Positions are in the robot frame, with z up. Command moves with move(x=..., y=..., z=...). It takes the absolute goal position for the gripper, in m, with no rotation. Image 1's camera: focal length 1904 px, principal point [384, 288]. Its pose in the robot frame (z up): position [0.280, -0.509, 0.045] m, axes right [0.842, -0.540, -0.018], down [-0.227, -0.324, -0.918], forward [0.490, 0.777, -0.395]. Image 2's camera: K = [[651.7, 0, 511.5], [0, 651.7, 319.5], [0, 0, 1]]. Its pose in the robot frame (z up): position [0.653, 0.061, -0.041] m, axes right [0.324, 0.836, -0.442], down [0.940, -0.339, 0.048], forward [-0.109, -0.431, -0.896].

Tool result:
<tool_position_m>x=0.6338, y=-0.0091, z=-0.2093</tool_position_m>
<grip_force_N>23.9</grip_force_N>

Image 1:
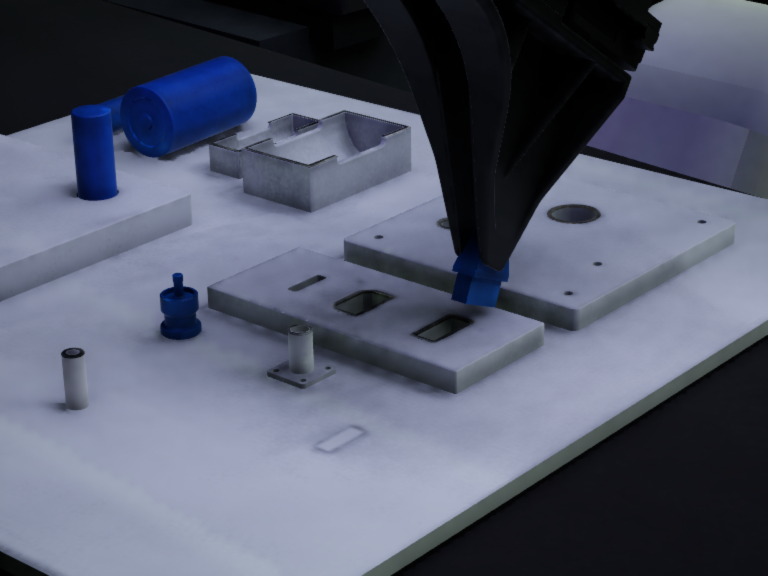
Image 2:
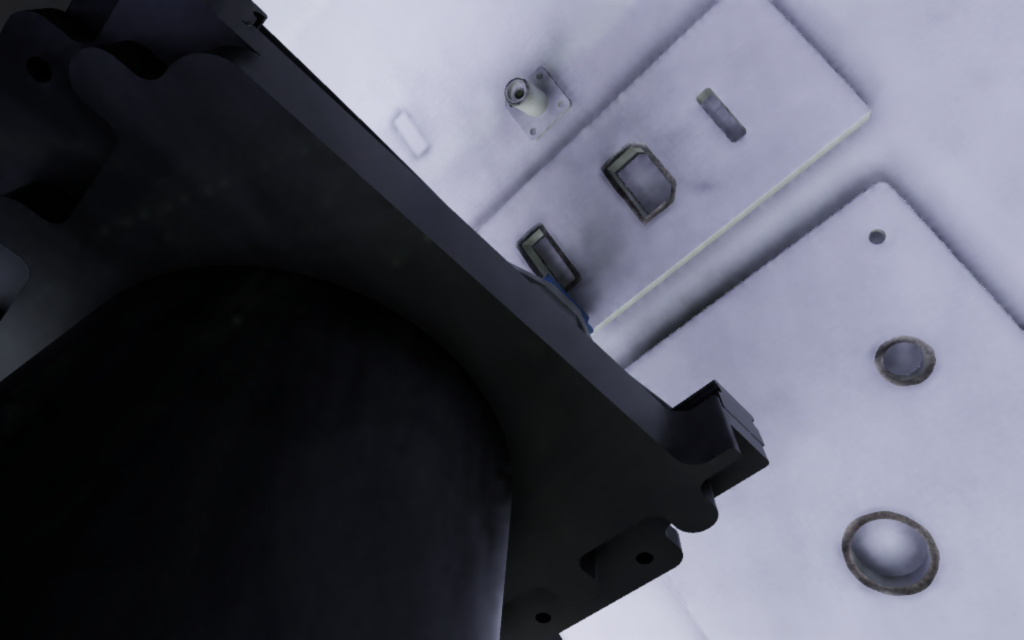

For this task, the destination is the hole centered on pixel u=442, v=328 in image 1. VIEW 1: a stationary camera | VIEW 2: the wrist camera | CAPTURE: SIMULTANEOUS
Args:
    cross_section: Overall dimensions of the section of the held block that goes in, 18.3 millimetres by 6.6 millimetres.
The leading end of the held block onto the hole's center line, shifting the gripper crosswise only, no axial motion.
move(x=0.6197, y=-0.0108, z=-0.2093)

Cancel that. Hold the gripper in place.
move(x=0.6338, y=-0.0091, z=-0.2093)
